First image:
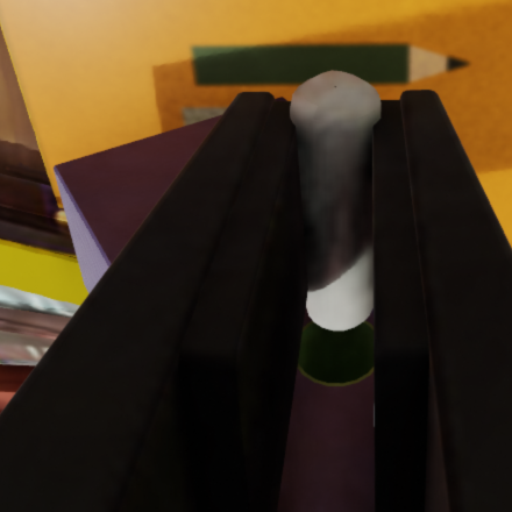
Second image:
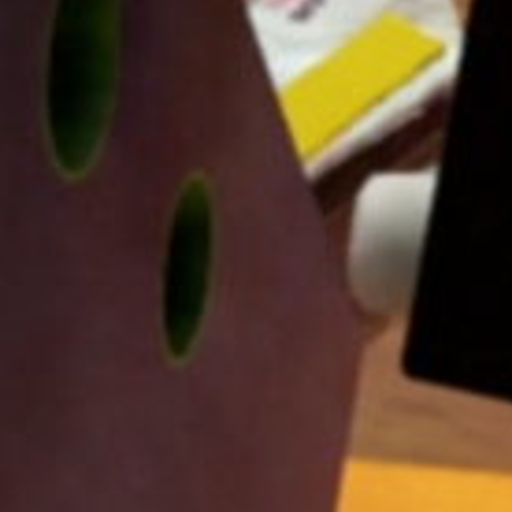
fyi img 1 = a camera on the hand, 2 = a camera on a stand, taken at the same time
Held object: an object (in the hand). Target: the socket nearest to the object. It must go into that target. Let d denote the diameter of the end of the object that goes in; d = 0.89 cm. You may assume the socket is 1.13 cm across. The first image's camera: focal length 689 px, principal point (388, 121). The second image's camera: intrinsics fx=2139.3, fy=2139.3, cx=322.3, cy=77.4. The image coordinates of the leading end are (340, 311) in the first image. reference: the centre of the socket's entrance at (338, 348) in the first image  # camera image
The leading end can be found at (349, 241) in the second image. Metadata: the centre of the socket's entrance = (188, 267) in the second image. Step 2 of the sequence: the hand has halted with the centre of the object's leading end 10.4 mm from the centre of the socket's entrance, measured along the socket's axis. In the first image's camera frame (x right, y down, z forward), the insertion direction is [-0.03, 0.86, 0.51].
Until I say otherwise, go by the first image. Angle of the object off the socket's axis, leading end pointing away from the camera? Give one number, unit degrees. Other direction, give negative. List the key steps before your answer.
If it were straight, the object would be seen about 44° from end-on
It's seen about 42° from end-on
Its rear end leans 44 - 42 = 2° nearer to the camera, so its leading end points further from the camera
=> 2

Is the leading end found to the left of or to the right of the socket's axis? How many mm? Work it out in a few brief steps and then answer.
Leading end at (340, 311), socket at (338, 348)
Gap along the axis ≈ 10.4 mm
Pushed straight in, it lands at (340, 368)
Its miss has a component of 2.3 px to the right
Scale that way ≈ 7.53 px/mm
Offset = 2.3 / 7.53 = 0.3 mm
=> 0.3 mm right

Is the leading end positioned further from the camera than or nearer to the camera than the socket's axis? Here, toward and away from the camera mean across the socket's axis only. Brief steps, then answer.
The first image: leading end at (340, 311), socket at (338, 348)
The second image: leading end at (349, 241), socket at (188, 267)
Let g be the gap along the axis, d the offset away from the first image's camera, and s the offset to the right in the first image
s ≈ 0.3 mm
In the first image it looks 4.3 mm out along the axis: 0.65 g + 0.76 d = 4.3
In the second image it looks 9.5 mm out along the axis: 0.97 g + 0.15 d - 0.2 s = 9.5
Solving: g = 10.3 mm, d = -3.2 mm
=> nearer

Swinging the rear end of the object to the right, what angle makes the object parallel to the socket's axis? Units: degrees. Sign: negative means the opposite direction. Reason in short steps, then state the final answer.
Leading end at (340, 311)
30 mm back along its center line: (336, 102)
If it were straight, that would be at (338, 99)
The difference has a component of 2.0 px to the left
At about 9.96 px/mm, that's 2.0 / 9.96 = 0.2 mm
Its rear end leans asin(0.2 / 30) = 0° that way
=> 0
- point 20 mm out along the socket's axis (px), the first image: (336, 233)
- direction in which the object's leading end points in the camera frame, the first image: [-0.03, 0.85, 0.53]
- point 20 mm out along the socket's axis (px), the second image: (505, 300)
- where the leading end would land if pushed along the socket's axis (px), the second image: (183, 225)

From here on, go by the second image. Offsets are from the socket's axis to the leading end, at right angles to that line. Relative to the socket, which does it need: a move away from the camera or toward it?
away

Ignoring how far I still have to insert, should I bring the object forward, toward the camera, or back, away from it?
I should bring it back.

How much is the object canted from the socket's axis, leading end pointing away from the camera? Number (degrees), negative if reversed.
0
